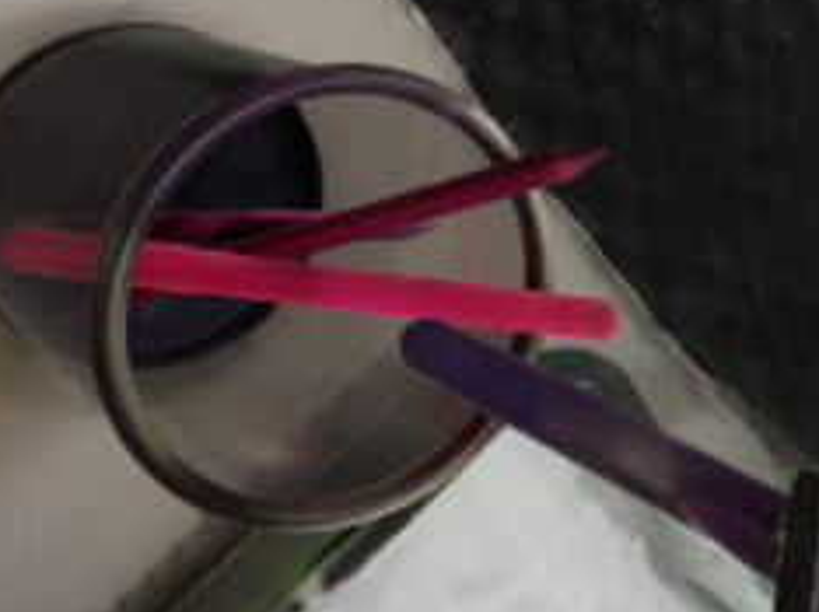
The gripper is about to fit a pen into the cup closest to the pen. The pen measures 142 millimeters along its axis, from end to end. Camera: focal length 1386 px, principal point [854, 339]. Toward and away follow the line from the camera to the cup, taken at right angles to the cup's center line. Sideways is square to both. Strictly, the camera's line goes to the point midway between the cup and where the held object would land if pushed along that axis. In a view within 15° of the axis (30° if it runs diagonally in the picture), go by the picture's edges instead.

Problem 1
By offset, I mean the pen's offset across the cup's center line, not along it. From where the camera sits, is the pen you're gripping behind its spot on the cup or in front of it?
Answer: Behind

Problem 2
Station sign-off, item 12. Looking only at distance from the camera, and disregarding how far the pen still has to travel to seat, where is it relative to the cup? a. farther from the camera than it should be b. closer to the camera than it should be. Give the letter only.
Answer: a
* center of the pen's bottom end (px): [418, 340]
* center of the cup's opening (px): [357, 308]
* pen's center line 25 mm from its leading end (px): [491, 380]
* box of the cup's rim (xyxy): [125, 90, 540, 511]
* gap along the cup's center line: 10.7 mm
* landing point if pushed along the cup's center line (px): [389, 324]
